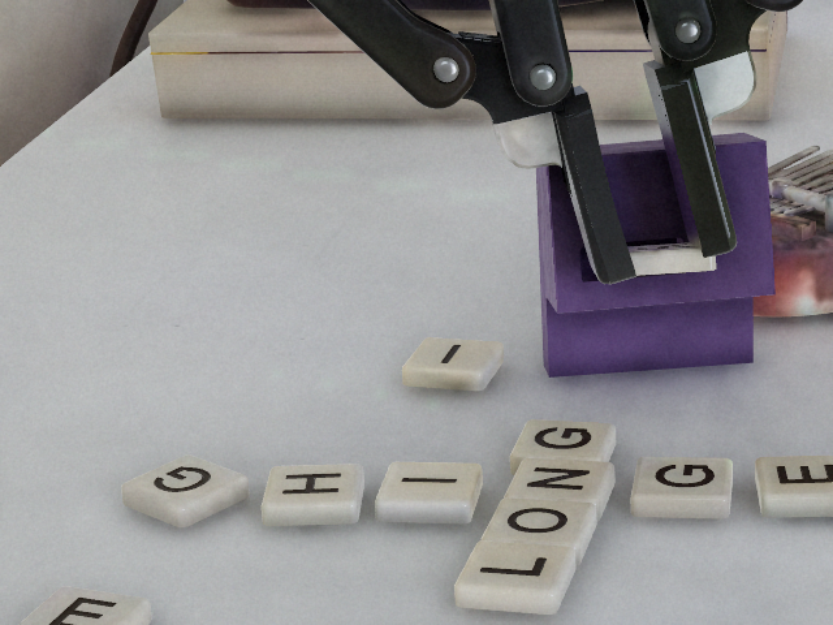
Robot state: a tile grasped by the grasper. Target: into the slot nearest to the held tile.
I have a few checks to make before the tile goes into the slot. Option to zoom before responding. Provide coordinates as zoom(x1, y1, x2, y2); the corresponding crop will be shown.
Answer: zoom(550, 100, 830, 380)
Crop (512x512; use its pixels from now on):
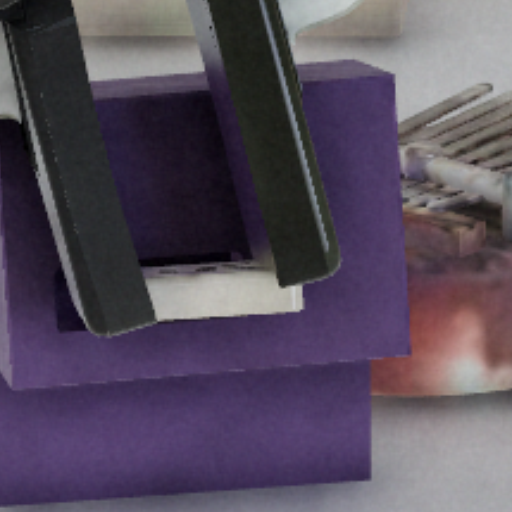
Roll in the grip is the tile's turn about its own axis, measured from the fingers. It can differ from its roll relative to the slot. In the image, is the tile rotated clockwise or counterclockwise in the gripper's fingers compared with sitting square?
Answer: clockwise
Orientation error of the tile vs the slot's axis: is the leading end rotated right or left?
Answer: right
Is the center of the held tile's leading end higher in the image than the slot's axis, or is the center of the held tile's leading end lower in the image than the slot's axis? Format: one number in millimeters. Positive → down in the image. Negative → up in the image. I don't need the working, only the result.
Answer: -1.1
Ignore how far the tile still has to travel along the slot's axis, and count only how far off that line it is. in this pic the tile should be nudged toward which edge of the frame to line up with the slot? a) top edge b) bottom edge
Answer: b
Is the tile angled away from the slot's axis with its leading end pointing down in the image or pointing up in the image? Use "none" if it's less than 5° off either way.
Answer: none
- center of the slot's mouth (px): x=150, y=291
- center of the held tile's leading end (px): x=199, y=284
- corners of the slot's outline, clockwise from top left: x=52, y=266, x=244, y=250, x=248, y=316, x=57, y=333
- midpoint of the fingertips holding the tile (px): x=211, y=287
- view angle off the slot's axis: 10°
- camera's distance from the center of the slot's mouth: 49.5 cm
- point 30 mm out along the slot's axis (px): x=185, y=324
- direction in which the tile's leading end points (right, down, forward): [0.00, -0.09, 1.00]
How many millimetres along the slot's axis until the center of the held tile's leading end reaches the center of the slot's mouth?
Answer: Unclear when looking along the axis: about 0 to 20 mm. A side view would help.
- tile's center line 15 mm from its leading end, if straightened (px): x=218, y=299
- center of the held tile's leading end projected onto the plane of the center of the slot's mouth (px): x=196, y=281
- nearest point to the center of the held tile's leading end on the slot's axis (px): x=153, y=294
